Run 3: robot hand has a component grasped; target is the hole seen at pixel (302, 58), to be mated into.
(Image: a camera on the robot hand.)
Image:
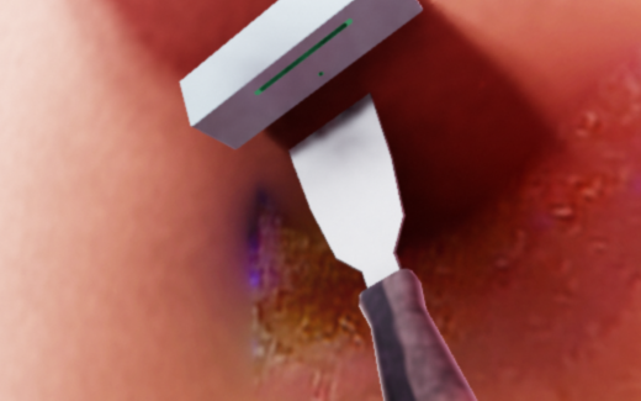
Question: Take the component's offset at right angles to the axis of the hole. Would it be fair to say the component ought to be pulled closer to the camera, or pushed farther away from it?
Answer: pulled

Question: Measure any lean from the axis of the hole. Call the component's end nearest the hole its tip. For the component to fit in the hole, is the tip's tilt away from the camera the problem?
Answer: Yes

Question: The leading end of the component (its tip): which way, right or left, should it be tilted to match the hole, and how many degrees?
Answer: Left, 3°

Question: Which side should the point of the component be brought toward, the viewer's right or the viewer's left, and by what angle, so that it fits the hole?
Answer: The viewer's left, 3°
